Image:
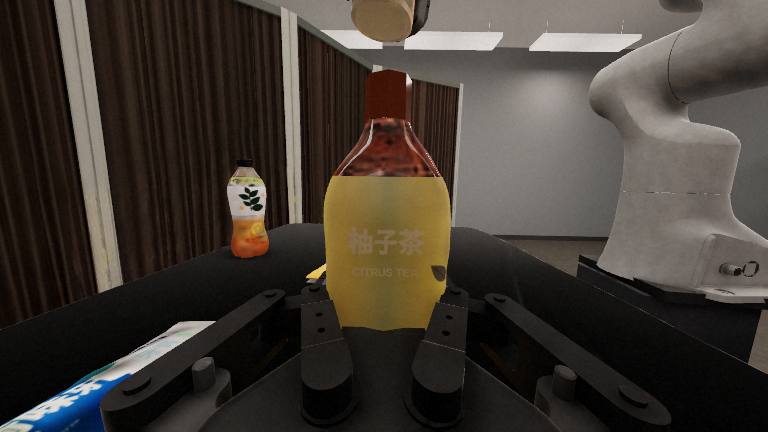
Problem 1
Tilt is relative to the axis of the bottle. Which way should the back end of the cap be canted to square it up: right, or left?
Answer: It should be canted left.
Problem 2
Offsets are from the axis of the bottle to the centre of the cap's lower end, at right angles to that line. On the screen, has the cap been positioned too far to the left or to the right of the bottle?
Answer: It has been positioned too far to the left.
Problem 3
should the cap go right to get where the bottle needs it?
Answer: yes
